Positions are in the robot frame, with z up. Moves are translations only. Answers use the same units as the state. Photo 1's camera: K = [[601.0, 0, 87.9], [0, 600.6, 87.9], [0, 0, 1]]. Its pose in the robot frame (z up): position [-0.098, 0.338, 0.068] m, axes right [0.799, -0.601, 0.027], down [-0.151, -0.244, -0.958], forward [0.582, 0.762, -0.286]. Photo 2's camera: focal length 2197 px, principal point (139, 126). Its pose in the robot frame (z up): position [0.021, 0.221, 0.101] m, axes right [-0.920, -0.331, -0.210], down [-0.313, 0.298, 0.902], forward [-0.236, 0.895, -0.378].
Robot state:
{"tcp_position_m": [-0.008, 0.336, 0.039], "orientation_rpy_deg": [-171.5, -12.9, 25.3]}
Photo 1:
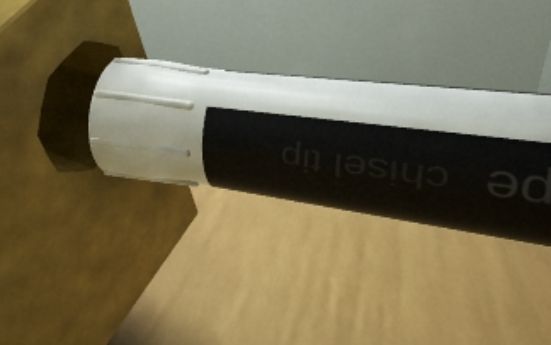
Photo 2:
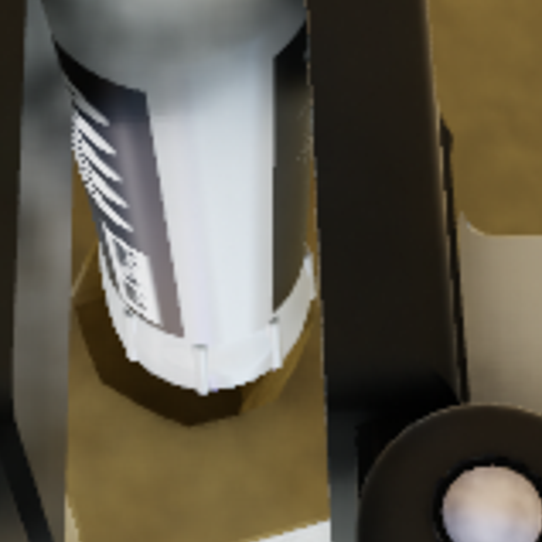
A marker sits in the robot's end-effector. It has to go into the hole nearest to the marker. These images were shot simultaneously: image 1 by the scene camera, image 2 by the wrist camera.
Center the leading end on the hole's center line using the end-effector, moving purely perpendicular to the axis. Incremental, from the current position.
[0.000, 0.000, 0.000]
